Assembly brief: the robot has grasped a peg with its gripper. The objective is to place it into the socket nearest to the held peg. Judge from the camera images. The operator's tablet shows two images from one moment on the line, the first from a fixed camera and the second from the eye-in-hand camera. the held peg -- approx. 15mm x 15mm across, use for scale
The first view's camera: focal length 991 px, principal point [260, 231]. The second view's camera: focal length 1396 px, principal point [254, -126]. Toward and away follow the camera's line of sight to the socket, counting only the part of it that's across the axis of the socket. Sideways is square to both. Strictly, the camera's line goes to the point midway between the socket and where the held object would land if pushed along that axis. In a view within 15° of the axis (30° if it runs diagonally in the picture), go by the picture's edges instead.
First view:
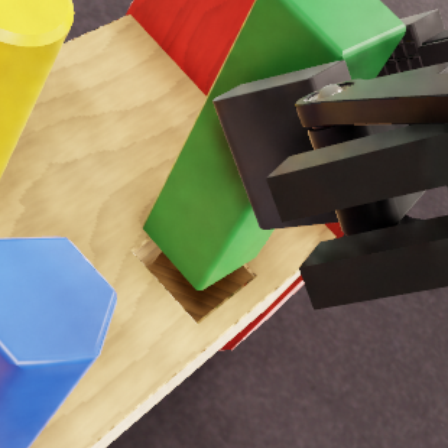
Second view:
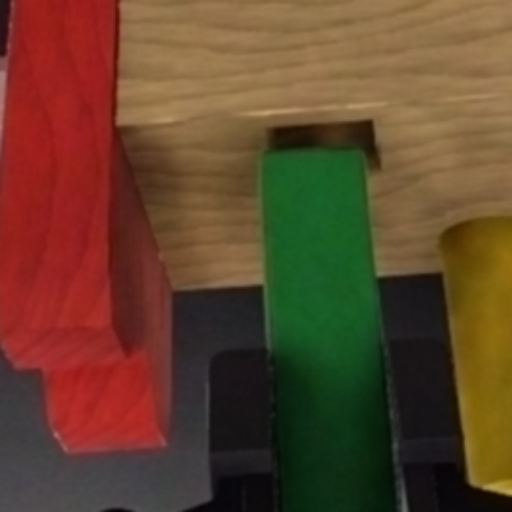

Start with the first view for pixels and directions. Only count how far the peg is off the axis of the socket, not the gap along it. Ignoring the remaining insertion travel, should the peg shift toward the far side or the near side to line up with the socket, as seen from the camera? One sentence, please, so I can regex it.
It should shift toward the near side.

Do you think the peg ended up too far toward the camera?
No

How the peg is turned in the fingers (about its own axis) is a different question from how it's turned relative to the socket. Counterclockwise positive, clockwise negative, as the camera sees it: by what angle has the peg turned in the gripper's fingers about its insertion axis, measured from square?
-3°

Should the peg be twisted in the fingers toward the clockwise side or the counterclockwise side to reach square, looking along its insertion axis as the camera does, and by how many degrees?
the counterclockwise side, 3 degrees

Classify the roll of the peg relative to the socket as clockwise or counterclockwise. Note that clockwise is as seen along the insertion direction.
clockwise

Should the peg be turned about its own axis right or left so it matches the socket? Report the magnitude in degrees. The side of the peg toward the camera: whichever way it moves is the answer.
right, 5°

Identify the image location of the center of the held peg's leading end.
[198, 243]

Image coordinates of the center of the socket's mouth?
[195, 263]

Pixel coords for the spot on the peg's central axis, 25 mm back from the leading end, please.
[254, 147]

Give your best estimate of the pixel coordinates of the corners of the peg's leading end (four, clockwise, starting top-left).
[137, 228], [201, 195], [257, 258], [196, 296]

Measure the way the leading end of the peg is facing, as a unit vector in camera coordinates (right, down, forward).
[-0.38, 0.58, 0.72]

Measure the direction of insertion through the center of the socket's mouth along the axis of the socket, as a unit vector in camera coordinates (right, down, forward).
[-0.45, 0.51, 0.73]

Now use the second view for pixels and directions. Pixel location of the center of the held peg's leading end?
[309, 165]

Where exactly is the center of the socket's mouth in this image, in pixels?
[324, 150]

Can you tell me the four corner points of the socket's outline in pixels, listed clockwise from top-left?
[267, 128], [376, 120], [379, 171], [276, 179]

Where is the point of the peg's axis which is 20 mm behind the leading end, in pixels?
[320, 302]

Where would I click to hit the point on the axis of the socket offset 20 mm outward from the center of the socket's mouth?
[334, 281]

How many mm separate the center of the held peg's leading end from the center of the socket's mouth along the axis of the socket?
1 mm

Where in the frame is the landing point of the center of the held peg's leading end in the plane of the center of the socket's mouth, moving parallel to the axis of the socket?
[309, 158]

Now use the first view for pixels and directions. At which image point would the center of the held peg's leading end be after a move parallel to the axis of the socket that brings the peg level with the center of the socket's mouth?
[196, 247]

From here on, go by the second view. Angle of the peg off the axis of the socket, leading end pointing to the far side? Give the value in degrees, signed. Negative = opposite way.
-6

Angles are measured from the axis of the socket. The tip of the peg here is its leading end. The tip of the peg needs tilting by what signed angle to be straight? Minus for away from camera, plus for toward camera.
-6°
